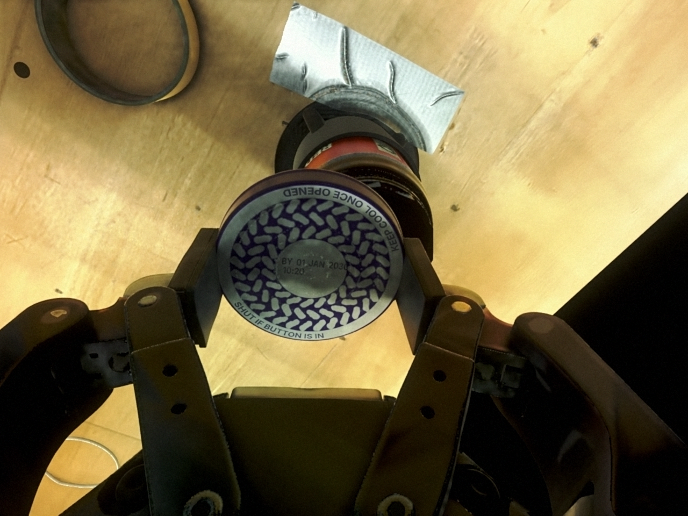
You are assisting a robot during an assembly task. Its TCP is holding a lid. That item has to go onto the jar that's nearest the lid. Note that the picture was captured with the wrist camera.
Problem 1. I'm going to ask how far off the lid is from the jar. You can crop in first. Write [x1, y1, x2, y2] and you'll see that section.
[100, 30, 520, 450]
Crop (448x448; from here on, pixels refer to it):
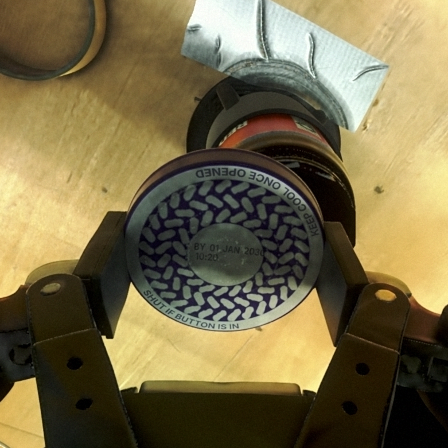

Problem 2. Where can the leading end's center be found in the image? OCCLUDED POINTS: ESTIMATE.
(225, 242)

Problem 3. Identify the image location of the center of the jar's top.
(285, 236)

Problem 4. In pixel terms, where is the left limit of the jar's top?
(213, 244)

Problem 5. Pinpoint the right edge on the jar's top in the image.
(357, 229)

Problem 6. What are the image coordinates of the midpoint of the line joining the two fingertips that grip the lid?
(226, 234)

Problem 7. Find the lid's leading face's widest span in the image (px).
199 px

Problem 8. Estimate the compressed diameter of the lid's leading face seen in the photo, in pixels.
168 px

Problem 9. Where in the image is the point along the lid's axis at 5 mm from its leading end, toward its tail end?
(225, 250)

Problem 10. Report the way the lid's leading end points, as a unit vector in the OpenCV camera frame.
[-0.05, -0.53, 0.84]

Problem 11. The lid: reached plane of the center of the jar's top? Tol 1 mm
no

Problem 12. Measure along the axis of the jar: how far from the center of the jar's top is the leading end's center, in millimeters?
27.4 mm

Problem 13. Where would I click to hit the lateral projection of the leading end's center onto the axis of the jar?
(294, 271)

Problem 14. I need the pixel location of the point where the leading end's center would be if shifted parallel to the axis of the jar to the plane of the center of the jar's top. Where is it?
(227, 210)

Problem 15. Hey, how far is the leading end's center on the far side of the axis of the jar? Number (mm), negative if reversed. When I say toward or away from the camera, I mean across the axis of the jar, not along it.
-14.5

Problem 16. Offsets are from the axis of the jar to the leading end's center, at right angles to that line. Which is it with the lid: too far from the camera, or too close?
Too close to the camera, 14.5 mm.

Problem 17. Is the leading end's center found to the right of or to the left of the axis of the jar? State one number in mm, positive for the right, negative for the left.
-22.1

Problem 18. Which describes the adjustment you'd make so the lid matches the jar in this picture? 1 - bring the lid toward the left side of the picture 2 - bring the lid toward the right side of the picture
2

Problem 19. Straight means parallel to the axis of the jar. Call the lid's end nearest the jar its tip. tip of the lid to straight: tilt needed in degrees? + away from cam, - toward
+5°

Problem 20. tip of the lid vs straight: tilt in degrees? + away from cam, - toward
-5°

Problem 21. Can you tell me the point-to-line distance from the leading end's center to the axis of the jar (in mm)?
26.4 mm
